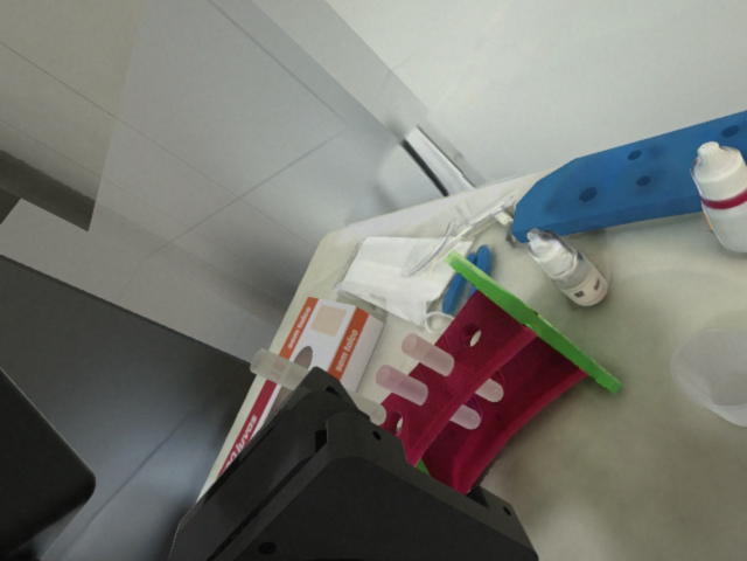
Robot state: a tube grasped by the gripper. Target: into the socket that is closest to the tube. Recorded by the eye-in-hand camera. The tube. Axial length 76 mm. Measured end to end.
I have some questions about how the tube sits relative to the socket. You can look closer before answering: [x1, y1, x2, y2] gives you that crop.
[340, 370, 460, 490]
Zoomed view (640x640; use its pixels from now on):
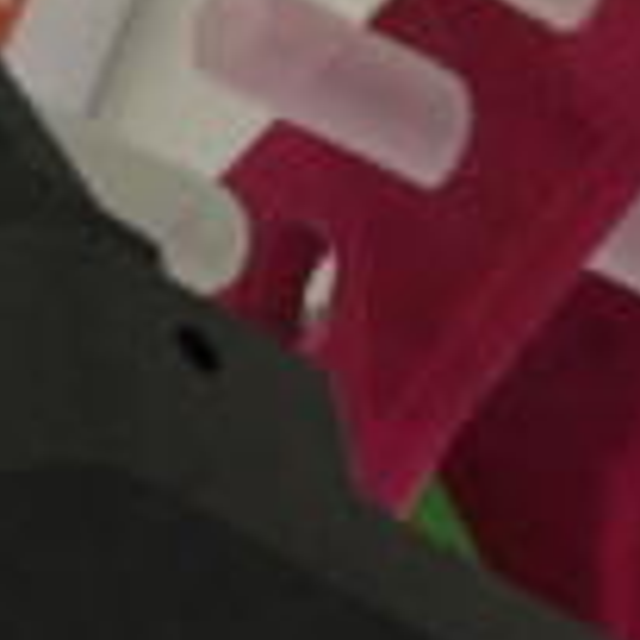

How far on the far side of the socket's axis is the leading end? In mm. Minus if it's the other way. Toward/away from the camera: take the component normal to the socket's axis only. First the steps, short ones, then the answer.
Leading end at (232, 255), socket at (284, 279)
Gap along the axis ≈ 10.0 mm
Pushed straight in, it lands at (303, 287)
Its miss has a component of 21.0 px closer to the camera
Scale that way ≈ 6.75 px/mm
Offset = 21.0 / 6.75 = 3.1 mm
=> -3.1
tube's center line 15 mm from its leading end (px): (119, 202)
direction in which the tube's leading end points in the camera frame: [0.72, 0.49, 0.48]
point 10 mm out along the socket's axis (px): (213, 247)
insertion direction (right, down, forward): [0.72, 0.48, 0.50]
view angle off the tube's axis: 51°
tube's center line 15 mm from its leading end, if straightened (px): (119, 205)
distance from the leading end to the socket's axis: 3.1 mm
